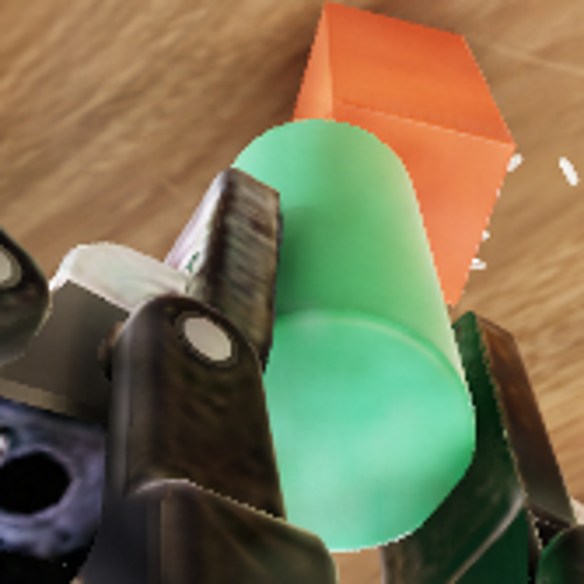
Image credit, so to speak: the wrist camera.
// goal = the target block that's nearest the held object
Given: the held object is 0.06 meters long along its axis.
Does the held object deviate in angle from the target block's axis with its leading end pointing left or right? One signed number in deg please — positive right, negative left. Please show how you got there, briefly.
Leading end at x=318, y=207
50 mm back along its center line: x=324, y=392
If it were straight, that would be at x=323, y=397
The difference has a component of 1.8 px right
At about 9.28 px/mm, that's 1.8 / 9.28 = 0.2 mm
Its back end leans asin(0.2 / 50) = 0° that way
So: 0
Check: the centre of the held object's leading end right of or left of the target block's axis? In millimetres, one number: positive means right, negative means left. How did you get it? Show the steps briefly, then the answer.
Leading end at x=318, y=207, target block at x=397, y=206
Gap along the axis ≈ 4.7 mm
Pushed straight on, it lands at x=317, y=194
Its miss has a component of 77.7 px left
Scale that way ≈ 6.56 px/mm
Offset = 77.7 / 6.56 = 11.8 mm
So: -11.8
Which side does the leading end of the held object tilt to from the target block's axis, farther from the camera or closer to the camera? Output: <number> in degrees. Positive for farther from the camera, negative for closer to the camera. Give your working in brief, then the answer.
Leading end at x=318, y=207
50 mm back along its center line: x=324, y=392
If it were straight, that would be at x=323, y=397
The difference has a component of 4.7 px closer to the camera
At about 7.9 px/mm, that's 4.7 / 7.9 = 0.6 mm
Its back end leans asin(0.6 / 50) = 1° that way, so its leading end points farther from the camera
So: 1
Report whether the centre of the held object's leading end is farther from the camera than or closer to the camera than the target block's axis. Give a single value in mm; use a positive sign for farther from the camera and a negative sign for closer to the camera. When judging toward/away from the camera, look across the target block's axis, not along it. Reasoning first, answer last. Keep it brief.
Leading end at x=318, y=207, target block at x=397, y=206
Gap along the axis ≈ 4.7 mm
Pushed straight on, it lands at x=317, y=194
Its miss has a component of 19.7 px closer to the camera
Scale that way ≈ 5.96 px/mm
Offset = 19.7 / 5.96 = 3.3 mm
So: -3.3
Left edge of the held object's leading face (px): x=222, y=217
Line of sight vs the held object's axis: 24°
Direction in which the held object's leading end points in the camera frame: [0.07, -0.37, 0.93]
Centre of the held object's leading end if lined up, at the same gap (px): x=399, y=219
